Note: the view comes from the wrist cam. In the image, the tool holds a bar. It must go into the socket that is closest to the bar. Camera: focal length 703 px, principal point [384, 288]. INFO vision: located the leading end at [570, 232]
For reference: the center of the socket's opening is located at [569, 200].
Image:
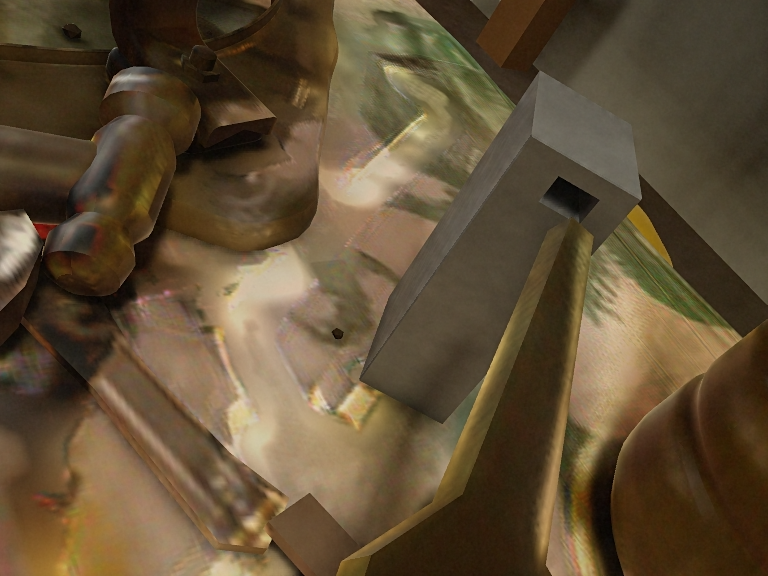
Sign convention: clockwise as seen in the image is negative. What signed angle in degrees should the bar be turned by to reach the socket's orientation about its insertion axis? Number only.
16
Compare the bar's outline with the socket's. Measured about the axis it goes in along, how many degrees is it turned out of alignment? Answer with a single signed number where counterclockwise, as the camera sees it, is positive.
-16 degrees
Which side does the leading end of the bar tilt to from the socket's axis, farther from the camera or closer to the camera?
closer
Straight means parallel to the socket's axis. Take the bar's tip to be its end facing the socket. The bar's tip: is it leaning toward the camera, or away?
toward
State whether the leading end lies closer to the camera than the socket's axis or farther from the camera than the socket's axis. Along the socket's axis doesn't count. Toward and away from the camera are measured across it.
closer
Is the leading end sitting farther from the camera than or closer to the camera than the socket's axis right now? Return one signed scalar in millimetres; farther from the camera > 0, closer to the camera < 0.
-3.0
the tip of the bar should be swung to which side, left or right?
left
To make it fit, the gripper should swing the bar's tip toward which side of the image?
Left
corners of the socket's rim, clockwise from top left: [558, 175], [600, 200], [579, 224], [538, 201]
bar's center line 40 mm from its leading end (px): [510, 458]
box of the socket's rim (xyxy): [538, 175, 600, 224]
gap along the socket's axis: 15.2 mm
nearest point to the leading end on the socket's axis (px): [567, 249]
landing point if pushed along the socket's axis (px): [571, 184]
